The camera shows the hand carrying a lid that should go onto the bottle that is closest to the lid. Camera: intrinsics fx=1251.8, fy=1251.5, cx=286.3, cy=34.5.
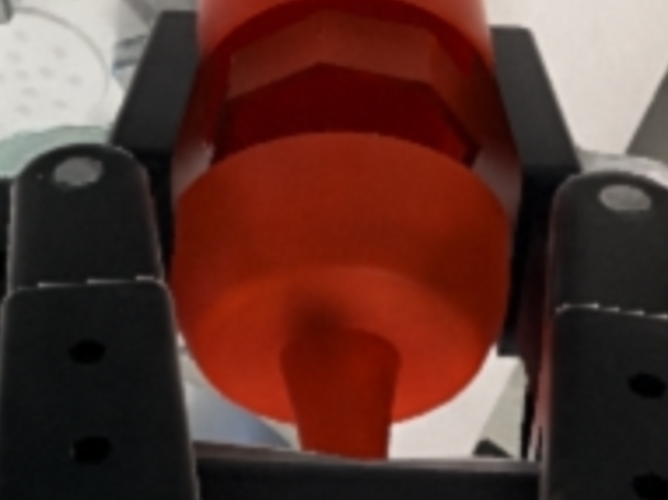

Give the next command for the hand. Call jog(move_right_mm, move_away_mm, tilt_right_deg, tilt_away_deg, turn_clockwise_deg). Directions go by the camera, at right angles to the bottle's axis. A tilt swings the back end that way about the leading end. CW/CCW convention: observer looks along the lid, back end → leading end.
jog(0.1, -1.6, -1, 1, 0)
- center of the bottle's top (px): (342, 159)
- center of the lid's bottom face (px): (337, 248)
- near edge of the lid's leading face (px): (341, 129)
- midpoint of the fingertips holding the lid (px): (339, 84)
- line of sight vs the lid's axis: 52°
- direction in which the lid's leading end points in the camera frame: [0.04, -0.68, 0.74]
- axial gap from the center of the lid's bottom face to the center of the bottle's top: 10.6 mm
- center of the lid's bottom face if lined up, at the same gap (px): (339, 238)
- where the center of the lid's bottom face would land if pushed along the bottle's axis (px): (340, 168)
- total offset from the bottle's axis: 1.6 mm
